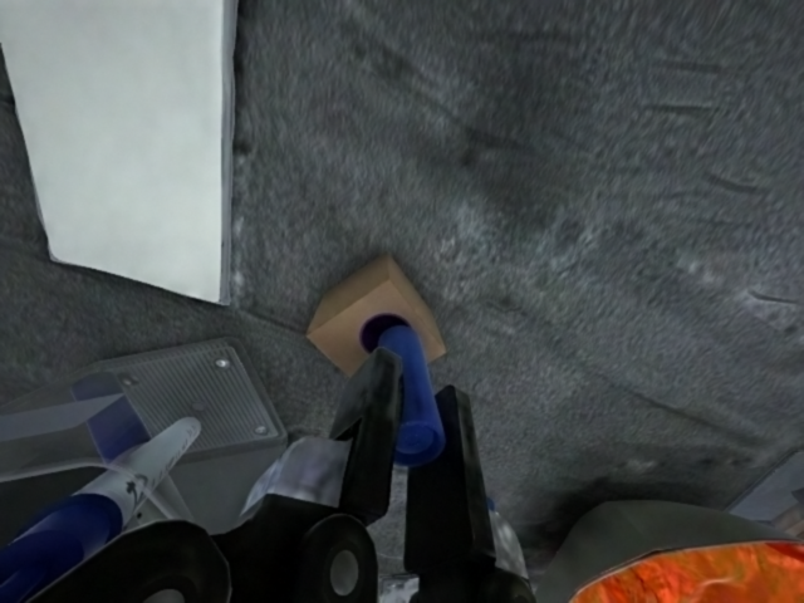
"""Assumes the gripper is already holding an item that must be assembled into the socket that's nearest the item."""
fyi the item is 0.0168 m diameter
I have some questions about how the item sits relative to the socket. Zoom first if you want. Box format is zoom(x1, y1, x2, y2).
zoom(320, 270, 510, 460)
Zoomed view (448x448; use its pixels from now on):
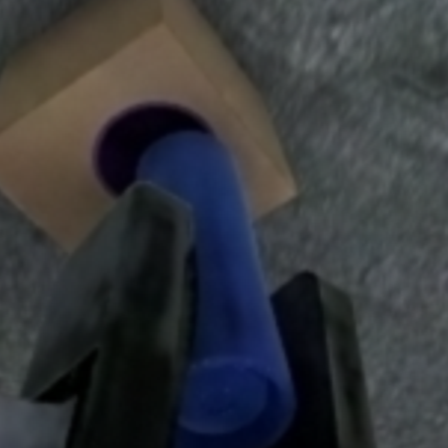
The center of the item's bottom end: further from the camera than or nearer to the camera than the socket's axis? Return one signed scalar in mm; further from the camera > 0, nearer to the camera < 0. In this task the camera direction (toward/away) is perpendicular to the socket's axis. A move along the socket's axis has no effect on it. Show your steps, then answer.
Leading end at (186, 174), socket at (156, 158)
Gap along the axis ≈ 2.5 mm
Pushed straight in, it lands at (185, 166)
Its miss has a component of 10.5 px further from the camera
Scale that way ≈ 5.07 px/mm
Offset = 10.5 / 5.07 = 2.1 mm
=> 2.1
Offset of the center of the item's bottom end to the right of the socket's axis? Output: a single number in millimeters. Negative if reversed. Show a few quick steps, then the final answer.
Leading end at (186, 174), socket at (156, 158)
Gap along the axis ≈ 2.5 mm
Pushed straight in, it lands at (185, 166)
Its miss has a component of 28.4 px to the right
Scale that way ≈ 5.97 px/mm
Offset = 28.4 / 5.97 = 4.8 mm
=> 4.8
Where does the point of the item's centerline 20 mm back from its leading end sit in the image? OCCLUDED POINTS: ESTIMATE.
(197, 254)
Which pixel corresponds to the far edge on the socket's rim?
(160, 205)
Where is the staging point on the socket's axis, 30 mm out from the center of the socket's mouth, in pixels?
(162, 286)
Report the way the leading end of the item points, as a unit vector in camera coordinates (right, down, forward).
[-0.09, -0.41, 0.91]
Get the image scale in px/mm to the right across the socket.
6.0
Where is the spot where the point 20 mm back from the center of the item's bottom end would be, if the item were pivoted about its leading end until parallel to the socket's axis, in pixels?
(196, 255)
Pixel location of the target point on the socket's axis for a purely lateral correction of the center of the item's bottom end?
(156, 166)
